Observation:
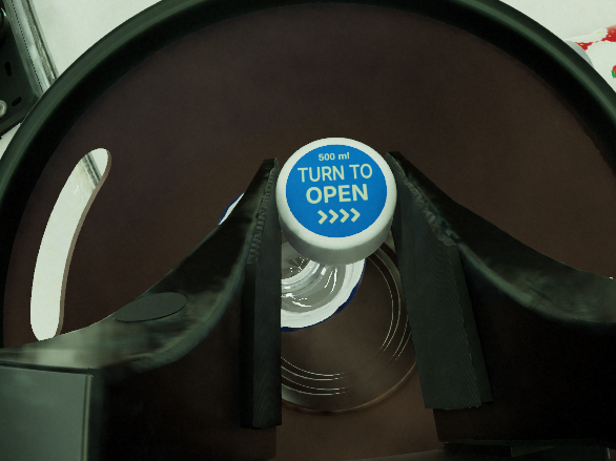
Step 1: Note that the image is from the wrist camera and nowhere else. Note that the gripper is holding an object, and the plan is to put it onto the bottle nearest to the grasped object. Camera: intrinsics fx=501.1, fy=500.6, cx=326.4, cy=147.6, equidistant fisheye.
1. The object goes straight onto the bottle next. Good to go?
Not yet. Tilt the object's top 11 degrees down in the image, pivoting on its lower end. Shift the object 0.017 m left and 0.008 m down in the image. Then slide it straight on.
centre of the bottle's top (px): (277, 243)
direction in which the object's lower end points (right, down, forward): [0.01, 0.46, 0.89]
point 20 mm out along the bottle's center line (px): (271, 235)

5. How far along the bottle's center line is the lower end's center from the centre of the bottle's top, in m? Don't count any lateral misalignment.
Hard to tell from nearly end-on: about 0.010 to 0.026 m. A side view would help.
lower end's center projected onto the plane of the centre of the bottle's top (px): (334, 218)
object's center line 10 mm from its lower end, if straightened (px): (336, 203)
